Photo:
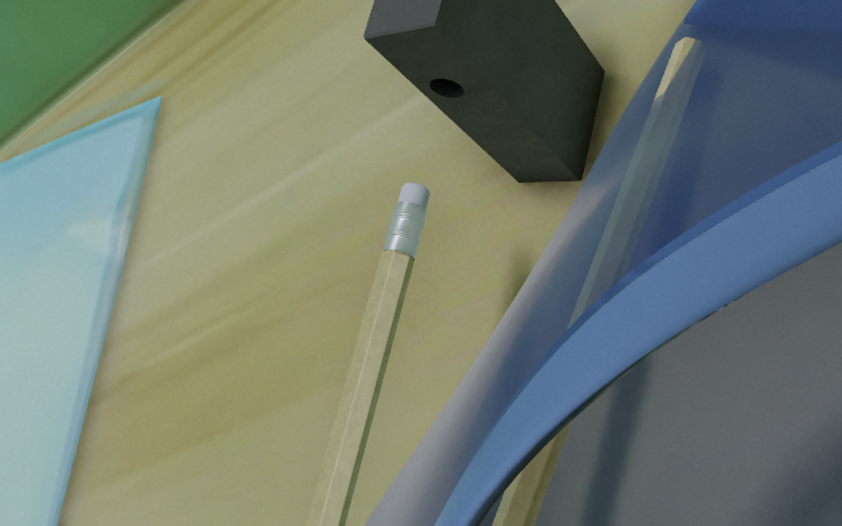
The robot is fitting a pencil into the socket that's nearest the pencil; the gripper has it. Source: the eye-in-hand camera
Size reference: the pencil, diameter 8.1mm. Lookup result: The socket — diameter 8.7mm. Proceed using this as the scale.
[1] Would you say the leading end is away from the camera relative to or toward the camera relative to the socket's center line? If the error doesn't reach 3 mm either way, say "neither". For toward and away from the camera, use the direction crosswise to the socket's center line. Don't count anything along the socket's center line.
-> Away

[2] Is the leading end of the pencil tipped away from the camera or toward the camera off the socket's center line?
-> Away

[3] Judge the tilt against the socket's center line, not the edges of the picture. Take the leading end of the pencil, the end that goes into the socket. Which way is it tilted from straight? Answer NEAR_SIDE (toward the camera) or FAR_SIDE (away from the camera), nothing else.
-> FAR_SIDE

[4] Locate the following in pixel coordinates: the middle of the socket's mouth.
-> [446, 88]

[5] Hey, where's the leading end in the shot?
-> [416, 188]

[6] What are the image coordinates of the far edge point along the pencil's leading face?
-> [415, 193]

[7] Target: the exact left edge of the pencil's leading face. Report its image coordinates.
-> [402, 184]

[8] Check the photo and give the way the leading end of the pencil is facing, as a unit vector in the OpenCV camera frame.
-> [0.24, -0.92, 0.32]

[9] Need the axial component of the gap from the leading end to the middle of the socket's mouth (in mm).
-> 25 mm

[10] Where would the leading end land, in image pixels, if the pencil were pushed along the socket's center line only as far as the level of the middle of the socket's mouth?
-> [441, 97]
